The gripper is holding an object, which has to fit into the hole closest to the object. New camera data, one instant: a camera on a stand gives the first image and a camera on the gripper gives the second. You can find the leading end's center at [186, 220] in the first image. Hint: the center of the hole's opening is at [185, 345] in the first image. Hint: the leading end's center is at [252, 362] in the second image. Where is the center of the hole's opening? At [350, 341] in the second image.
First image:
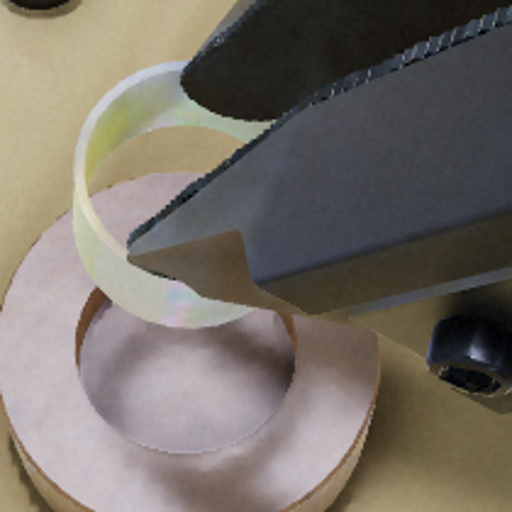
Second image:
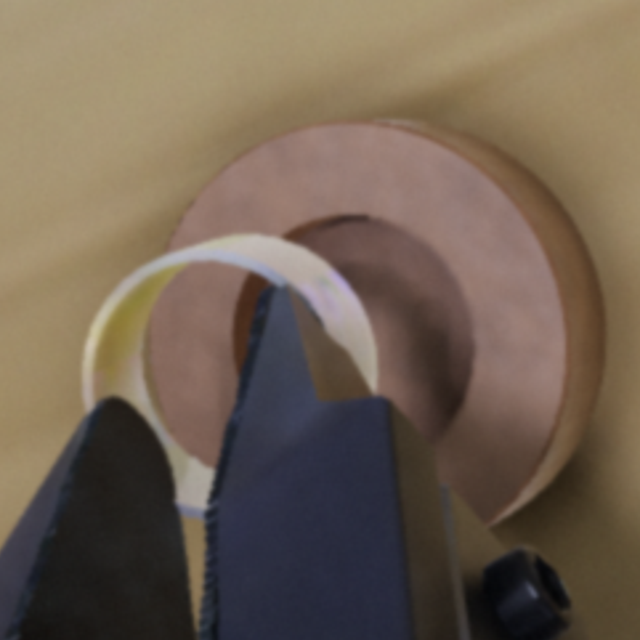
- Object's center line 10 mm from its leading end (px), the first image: [195, 173]
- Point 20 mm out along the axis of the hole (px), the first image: [181, 274]
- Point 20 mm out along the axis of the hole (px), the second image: [273, 361]
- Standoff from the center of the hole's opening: 28.9 mm
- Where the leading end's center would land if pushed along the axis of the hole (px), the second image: [367, 333]
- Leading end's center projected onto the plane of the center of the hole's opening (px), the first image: [191, 330]
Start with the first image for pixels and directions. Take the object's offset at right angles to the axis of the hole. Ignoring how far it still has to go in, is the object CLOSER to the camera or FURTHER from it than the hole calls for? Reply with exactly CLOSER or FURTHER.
FURTHER
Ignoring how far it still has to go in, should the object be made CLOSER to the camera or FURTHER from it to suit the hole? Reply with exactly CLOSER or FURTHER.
CLOSER
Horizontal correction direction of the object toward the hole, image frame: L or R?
L
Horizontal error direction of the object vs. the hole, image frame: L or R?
R
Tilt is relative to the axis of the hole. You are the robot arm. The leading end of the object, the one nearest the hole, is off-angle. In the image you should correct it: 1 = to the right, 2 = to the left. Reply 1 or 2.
1
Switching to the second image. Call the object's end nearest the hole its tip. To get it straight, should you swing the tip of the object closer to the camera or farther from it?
closer
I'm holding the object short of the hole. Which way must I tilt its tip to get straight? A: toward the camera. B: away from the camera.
A
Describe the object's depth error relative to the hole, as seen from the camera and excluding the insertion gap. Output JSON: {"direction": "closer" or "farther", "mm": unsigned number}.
{"direction": "closer", "mm": 1.7}
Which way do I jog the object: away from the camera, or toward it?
away
